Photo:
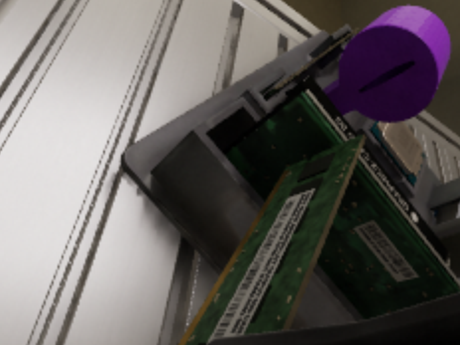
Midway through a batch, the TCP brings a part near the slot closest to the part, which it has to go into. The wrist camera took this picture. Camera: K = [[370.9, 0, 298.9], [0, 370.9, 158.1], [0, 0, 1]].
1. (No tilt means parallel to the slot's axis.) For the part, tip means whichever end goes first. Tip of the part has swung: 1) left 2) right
1
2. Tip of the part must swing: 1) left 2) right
2
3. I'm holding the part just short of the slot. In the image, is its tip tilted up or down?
Up
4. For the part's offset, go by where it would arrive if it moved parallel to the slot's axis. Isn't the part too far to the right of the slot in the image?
Yes
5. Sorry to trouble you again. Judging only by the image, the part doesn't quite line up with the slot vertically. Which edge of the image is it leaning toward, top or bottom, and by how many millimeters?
Top, 7.1 mm
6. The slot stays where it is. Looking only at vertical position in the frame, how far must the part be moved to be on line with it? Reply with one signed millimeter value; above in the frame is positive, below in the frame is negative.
-7.1 mm
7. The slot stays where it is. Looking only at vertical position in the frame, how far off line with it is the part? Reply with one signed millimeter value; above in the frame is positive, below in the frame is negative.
+7.1 mm
